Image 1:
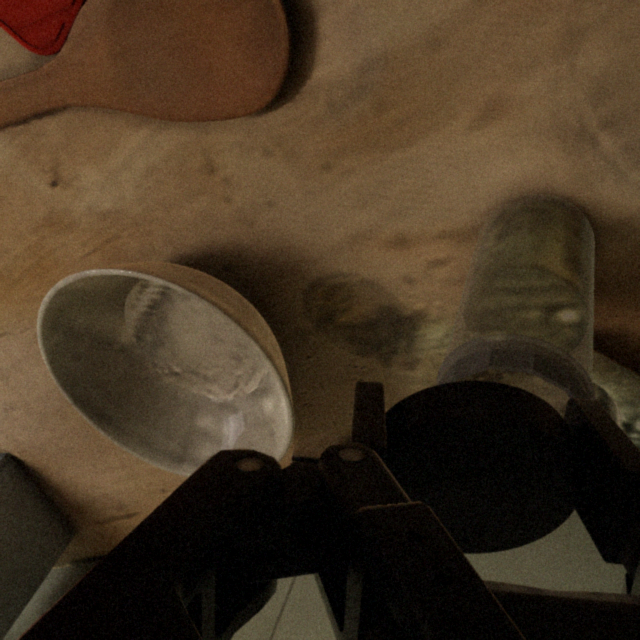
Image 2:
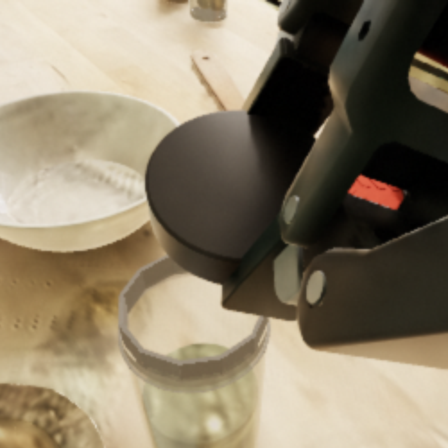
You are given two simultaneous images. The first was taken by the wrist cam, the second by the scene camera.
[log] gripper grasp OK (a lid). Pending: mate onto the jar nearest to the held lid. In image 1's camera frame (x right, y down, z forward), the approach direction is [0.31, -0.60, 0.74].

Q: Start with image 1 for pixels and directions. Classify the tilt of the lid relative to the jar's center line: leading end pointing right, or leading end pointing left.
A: Left
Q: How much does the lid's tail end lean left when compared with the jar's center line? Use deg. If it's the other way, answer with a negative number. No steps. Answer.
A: -12.9
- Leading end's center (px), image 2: [244, 207]
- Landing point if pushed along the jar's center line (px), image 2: [242, 275]
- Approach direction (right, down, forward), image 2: [-0.08, 0.70, 0.71]
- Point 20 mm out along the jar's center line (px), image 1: [501, 475]
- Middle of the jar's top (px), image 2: [194, 300]
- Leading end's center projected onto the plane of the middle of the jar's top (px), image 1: [481, 380]
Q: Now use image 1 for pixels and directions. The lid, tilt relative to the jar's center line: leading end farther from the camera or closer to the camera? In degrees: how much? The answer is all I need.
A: 1.3 degrees farther
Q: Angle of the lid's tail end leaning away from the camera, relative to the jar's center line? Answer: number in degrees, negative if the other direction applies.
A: -1.3
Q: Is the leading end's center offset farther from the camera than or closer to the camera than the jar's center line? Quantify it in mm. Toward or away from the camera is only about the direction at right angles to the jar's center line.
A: 15.1 mm closer
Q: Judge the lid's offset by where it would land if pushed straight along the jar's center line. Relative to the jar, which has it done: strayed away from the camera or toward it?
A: toward
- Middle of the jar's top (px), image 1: [508, 422]
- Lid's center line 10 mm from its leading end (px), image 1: [471, 485]
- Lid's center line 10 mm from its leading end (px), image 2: [246, 184]
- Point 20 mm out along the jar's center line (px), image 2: [190, 253]
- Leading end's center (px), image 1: [467, 453]
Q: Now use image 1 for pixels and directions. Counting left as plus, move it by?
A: -9.4 mm
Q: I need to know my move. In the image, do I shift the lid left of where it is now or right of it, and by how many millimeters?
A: Right of it, 9.4 mm
